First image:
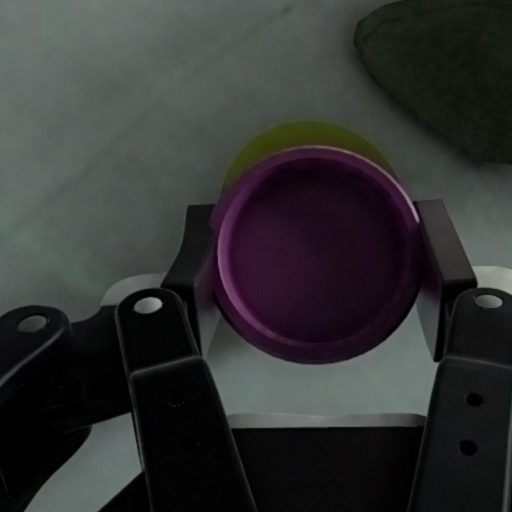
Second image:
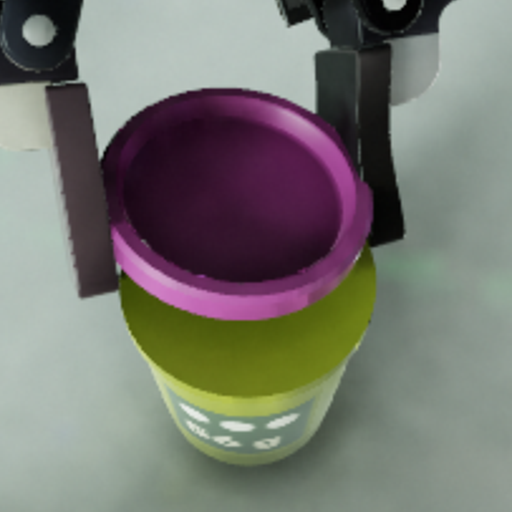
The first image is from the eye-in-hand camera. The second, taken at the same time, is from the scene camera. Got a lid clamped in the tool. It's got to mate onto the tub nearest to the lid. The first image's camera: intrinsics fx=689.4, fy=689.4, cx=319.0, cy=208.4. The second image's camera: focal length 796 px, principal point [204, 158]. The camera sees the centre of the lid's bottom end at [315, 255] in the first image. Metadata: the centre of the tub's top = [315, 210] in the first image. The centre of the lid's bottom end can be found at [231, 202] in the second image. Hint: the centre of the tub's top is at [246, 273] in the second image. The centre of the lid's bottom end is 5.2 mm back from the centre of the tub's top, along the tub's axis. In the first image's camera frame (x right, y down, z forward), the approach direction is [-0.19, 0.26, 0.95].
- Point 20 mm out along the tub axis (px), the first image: [331, 186]
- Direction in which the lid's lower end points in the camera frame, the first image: [-0.02, 0.25, 0.97]
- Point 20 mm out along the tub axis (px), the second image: [240, 210]
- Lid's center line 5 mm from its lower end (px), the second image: [234, 185]
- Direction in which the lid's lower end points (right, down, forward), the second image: [-0.08, 0.66, 0.75]
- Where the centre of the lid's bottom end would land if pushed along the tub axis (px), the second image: [233, 218]
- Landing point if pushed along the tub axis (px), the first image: [311, 259]
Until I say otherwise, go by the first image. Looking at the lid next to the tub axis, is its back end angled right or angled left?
Left
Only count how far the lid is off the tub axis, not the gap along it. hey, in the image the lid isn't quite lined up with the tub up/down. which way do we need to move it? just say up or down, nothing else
up
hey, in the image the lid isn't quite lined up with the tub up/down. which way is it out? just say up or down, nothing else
down
